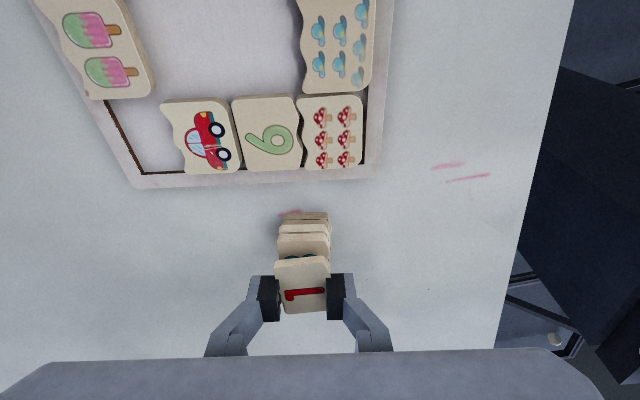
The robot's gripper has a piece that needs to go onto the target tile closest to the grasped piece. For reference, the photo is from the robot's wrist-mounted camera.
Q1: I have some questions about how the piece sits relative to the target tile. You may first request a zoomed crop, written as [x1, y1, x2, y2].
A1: [260, 220, 360, 320]
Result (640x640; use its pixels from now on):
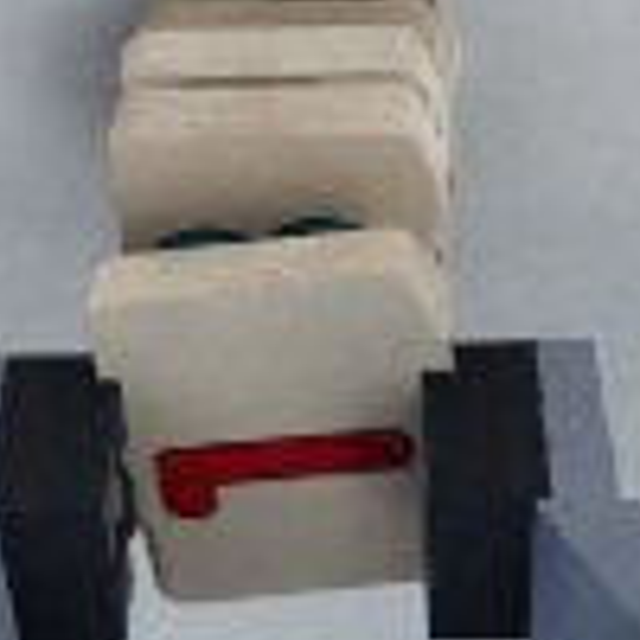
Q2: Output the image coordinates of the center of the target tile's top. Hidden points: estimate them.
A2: (286, 277)
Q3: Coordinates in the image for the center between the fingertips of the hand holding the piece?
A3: (277, 384)
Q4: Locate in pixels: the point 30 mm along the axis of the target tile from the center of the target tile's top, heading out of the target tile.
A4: (273, 596)
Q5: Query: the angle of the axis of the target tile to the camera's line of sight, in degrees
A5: 51 degrees
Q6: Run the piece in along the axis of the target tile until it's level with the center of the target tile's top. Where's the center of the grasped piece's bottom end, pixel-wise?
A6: (297, 304)
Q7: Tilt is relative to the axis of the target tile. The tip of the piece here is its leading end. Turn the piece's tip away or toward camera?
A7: toward
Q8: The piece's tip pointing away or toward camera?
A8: away
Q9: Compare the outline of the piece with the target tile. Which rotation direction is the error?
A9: Counterclockwise
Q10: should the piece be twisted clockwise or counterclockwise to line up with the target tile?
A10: clockwise
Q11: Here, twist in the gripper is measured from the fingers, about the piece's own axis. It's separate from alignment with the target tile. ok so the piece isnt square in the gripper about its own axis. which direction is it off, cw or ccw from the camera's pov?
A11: ccw
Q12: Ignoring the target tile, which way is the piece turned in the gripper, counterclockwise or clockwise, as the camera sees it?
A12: It's turned counterclockwise in the gripper.
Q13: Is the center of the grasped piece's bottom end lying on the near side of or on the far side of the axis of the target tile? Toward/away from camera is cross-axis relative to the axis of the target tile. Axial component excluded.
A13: far side
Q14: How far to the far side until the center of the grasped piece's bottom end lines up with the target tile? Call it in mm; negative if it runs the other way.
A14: -3.6
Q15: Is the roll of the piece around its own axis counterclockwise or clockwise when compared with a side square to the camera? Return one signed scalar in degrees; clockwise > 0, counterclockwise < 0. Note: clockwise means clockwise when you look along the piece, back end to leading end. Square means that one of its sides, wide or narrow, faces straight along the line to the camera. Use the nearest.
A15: -10
